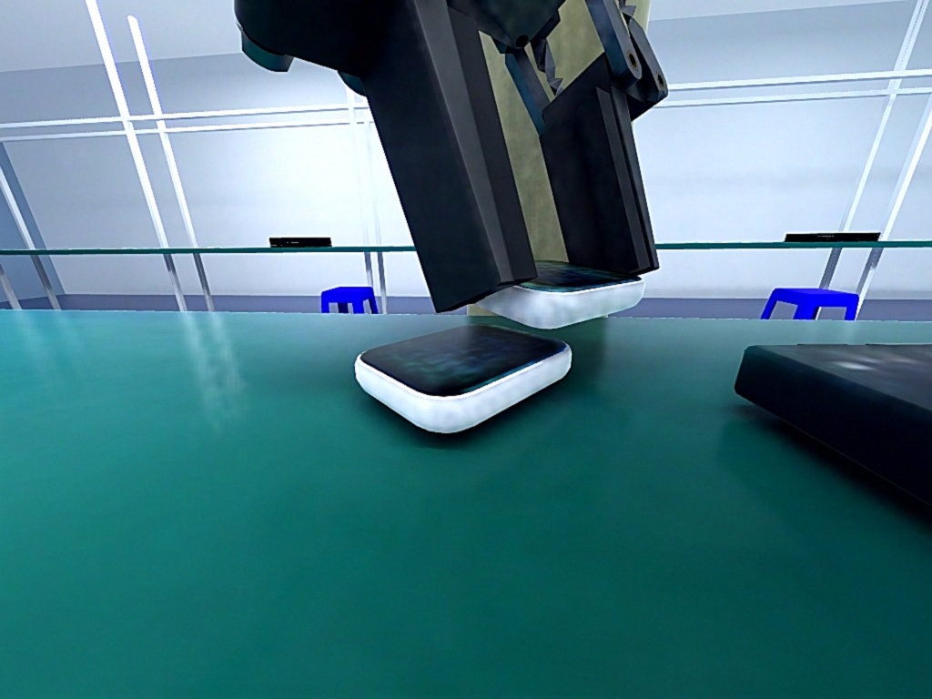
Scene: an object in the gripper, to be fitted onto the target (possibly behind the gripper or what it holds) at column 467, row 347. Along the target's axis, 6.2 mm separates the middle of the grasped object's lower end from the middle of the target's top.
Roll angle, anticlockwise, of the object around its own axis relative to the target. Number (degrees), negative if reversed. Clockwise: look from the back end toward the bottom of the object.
-5
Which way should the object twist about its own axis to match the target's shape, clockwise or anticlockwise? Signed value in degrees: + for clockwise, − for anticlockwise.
-5
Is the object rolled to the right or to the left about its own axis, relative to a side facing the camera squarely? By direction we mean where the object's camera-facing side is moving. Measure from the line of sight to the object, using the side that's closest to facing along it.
Left
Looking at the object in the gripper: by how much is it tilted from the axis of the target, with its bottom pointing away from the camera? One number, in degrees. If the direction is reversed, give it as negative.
4
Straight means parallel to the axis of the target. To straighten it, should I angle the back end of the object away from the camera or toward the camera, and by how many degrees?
Away from the camera, 4 degrees
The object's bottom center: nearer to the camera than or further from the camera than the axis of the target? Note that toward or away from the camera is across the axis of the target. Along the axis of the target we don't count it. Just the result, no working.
Further
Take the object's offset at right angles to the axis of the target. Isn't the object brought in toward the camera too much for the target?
No
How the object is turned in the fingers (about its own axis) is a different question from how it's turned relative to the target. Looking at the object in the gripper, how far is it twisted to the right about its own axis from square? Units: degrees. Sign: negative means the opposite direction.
0
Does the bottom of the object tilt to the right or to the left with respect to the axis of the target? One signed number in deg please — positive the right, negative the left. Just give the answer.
-5
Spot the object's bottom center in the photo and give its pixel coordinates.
(545, 308)
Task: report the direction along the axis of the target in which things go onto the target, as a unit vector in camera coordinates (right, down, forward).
[0.01, 0.95, 0.32]
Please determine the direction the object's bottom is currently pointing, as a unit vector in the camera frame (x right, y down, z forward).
[-0.06, 0.92, 0.40]
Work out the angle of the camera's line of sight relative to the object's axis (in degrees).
75°
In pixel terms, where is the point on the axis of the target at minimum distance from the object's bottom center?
(467, 323)
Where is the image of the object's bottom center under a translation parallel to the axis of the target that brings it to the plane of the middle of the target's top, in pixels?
(544, 328)
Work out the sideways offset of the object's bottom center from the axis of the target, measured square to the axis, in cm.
2.86 cm
